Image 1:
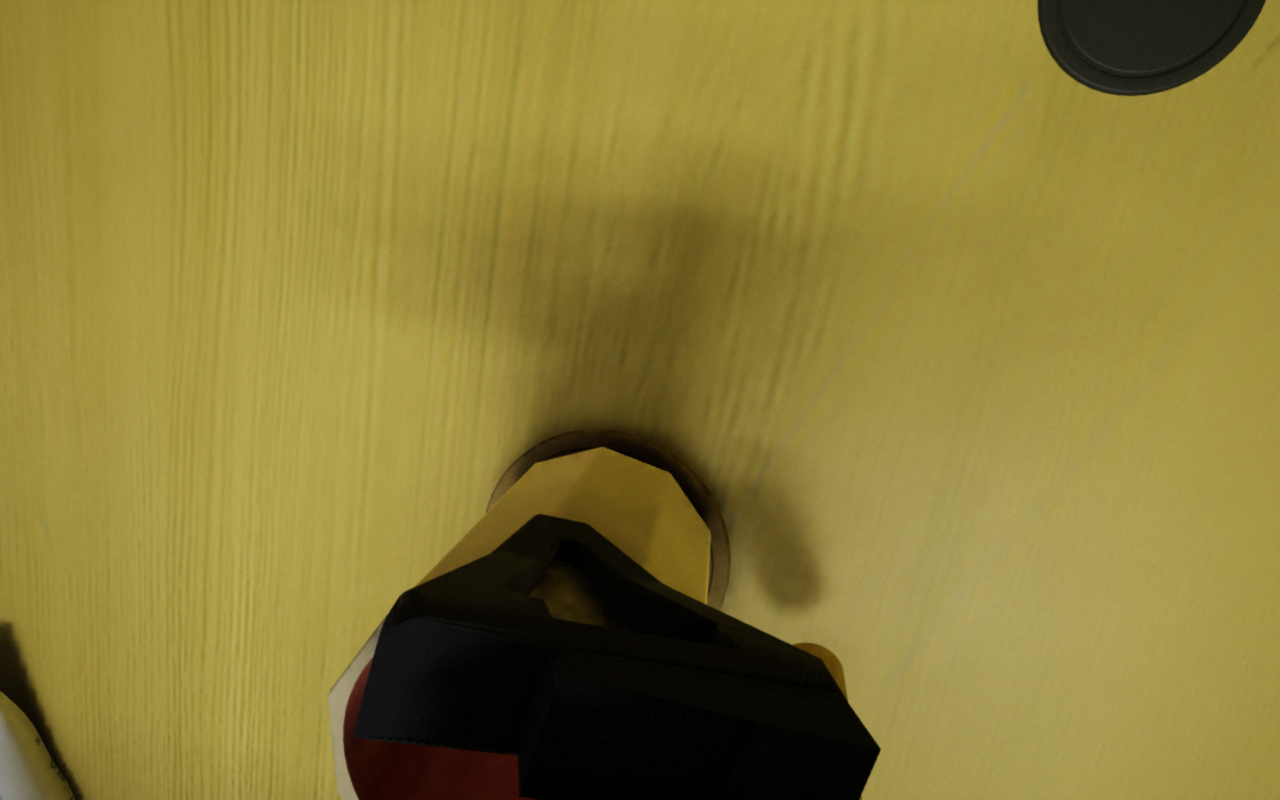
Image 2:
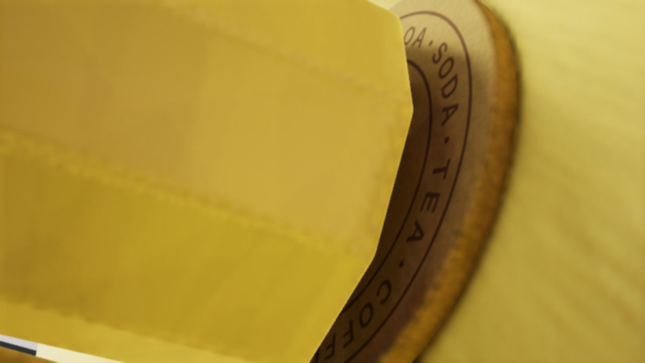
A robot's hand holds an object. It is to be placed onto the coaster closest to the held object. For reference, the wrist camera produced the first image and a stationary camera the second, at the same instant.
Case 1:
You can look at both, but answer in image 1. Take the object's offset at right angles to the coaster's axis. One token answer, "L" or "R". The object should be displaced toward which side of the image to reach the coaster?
L
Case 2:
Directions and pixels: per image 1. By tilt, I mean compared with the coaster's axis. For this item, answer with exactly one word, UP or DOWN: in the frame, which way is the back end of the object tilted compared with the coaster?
DOWN
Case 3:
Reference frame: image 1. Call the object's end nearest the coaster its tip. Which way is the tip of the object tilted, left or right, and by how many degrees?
Left, 4 degrees
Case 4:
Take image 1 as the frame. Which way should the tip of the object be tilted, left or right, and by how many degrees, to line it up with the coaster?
Right, 4 degrees
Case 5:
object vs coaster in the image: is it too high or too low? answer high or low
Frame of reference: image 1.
high
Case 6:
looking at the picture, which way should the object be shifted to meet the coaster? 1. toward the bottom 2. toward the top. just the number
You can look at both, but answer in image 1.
1
